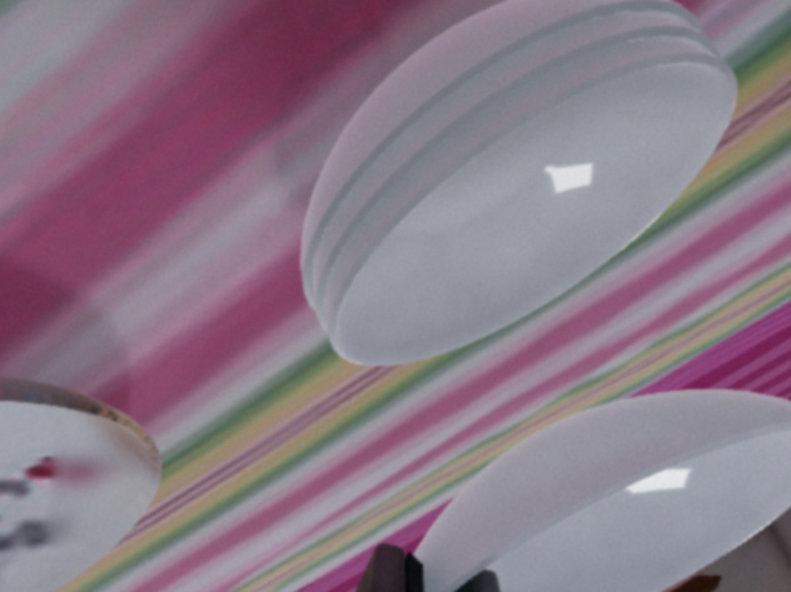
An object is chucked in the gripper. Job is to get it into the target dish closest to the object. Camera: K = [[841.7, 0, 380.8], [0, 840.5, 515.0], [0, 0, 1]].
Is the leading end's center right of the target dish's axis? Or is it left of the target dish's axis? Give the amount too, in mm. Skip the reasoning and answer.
Left, 16.0 mm

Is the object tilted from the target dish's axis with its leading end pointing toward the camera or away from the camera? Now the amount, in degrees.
Away, 13.3°

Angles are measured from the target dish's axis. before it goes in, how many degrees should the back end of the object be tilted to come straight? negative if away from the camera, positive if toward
-13.3°
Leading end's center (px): [555, 472]
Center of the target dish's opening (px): [527, 240]
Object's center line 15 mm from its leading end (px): [597, 547]
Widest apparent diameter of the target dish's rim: 458 px
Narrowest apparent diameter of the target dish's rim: 159 px
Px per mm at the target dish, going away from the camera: 2.1
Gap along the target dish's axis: 38.2 mm
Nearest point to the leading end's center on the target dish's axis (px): [640, 424]
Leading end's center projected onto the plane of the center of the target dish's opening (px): [448, 288]
